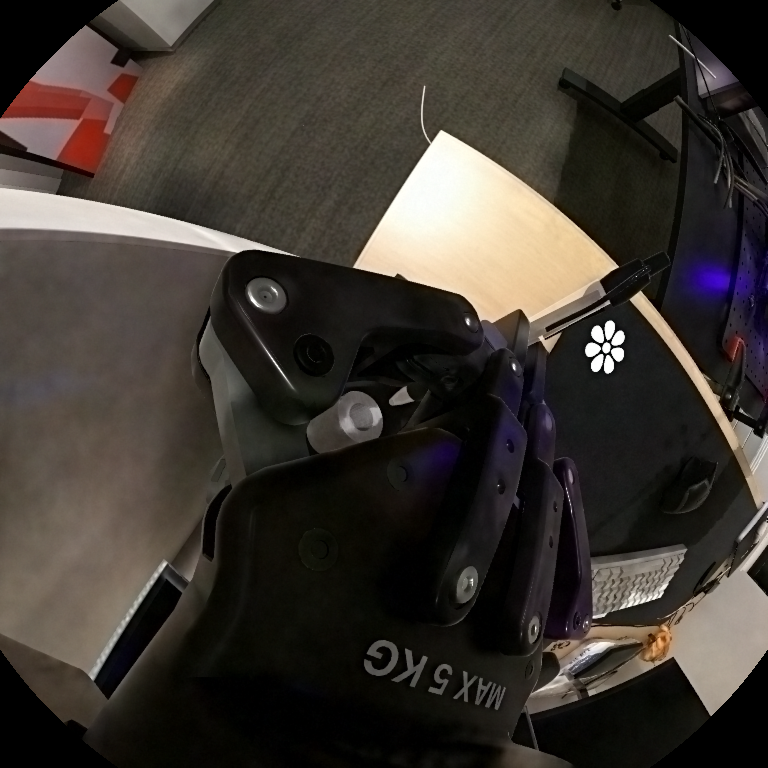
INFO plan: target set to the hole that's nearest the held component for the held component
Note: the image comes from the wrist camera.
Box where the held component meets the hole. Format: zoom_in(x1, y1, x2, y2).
zoom_in(330, 350, 430, 450)
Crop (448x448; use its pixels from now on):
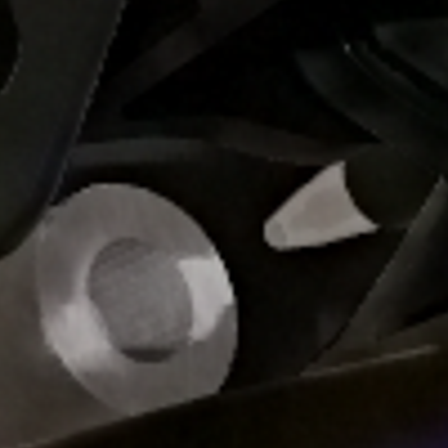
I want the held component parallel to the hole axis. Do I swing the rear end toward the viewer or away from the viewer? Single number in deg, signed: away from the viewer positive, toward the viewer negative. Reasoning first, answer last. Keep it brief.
If it were straight, the held component would be seen about 46° from end-on
It's seen about 47° from end-on
Its rear end leans 47 - 46 = 1° away from the viewer, so its leading end points toward the viewer
Answer: -1
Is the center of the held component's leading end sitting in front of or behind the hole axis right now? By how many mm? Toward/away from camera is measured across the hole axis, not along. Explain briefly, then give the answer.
Leading end at (275, 234), hole at (141, 299)
Gap along the axis ≈ 22.9 mm
Pushed straight in, it lands at (160, 289)
Its miss has a component of 21.8 px away from the viewer
Scale that way ≈ 5.94 px/mm
Offset = 21.8 / 5.94 = 3.7 mm
Answer: 3.7 mm behind
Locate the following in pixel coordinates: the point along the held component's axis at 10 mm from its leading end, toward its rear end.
(333, 206)
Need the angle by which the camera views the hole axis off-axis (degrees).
40
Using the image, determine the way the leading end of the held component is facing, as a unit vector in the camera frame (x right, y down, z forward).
[-0.64, 0.36, 0.68]
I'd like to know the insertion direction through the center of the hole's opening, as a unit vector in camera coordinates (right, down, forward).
[-0.63, 0.35, 0.69]
